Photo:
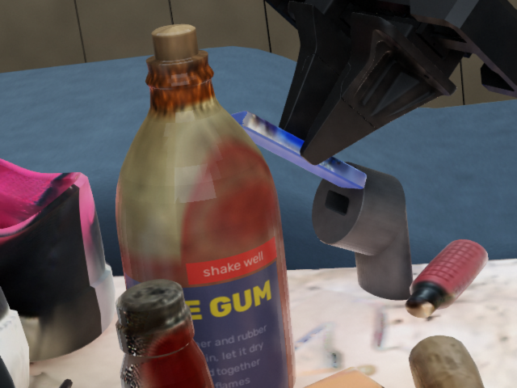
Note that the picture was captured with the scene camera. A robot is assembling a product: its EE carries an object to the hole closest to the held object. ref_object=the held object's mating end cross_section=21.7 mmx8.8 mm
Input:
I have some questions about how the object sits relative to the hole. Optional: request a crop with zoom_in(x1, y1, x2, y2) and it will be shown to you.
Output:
zoom_in(210, 90, 440, 320)
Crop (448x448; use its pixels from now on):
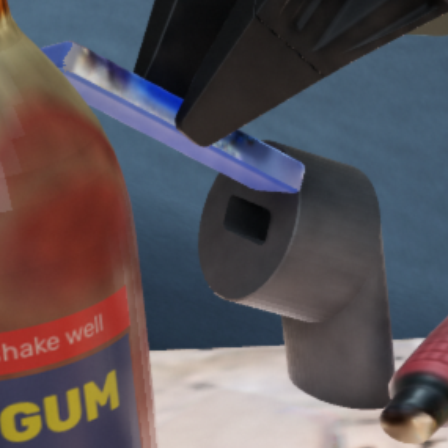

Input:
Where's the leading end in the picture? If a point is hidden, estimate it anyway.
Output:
(282, 178)

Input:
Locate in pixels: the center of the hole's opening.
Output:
(246, 219)

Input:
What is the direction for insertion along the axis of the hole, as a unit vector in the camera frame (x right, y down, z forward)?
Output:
[0.82, 0.23, 0.52]

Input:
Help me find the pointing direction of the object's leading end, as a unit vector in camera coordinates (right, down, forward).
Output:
[0.76, 0.37, 0.53]

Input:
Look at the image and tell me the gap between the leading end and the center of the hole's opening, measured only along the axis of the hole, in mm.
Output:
2.1

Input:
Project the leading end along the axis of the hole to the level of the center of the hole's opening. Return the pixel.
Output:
(288, 180)

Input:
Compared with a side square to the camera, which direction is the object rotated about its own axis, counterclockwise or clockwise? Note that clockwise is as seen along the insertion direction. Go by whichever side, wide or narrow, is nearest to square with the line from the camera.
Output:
Counterclockwise

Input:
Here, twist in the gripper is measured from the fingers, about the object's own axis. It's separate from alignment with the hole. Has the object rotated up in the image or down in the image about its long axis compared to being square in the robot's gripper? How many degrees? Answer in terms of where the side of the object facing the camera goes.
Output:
11° up

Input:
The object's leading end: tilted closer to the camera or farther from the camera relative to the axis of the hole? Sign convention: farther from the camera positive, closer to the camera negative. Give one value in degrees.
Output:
1

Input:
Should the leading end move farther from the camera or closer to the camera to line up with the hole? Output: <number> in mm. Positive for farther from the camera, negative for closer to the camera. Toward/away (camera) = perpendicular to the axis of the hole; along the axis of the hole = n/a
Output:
13.2

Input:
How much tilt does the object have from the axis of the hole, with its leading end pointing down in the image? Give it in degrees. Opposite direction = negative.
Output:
9

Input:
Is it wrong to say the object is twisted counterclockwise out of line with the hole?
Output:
No
